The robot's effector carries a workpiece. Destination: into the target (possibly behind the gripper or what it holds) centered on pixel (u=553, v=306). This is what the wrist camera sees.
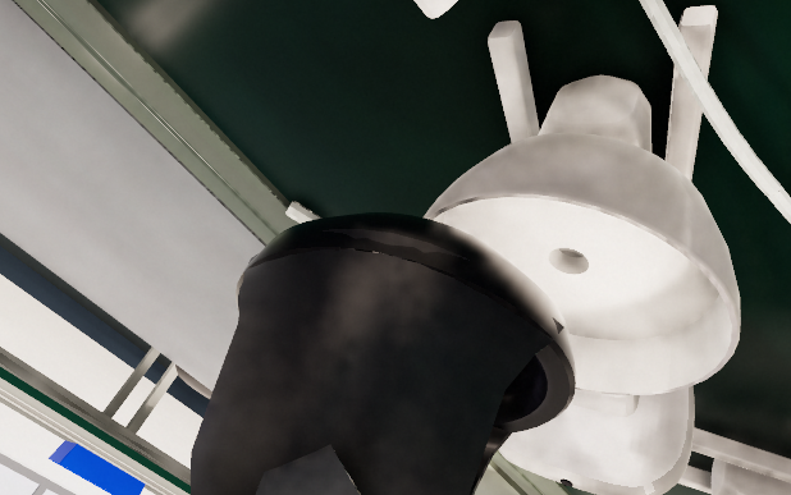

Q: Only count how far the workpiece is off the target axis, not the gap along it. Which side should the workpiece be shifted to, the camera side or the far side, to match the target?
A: The far side, 7 mm.

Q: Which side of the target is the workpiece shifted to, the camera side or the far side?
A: The camera side, 7 mm.

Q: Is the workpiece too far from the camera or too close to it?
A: Too close to the camera, by 7 mm.

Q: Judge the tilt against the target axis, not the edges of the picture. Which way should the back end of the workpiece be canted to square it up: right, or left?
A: It should be canted left.

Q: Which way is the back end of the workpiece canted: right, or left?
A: It's canted right.

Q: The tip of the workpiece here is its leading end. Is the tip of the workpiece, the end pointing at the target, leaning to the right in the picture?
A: No

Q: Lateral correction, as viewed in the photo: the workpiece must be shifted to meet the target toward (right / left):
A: Right

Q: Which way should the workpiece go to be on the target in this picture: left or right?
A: right
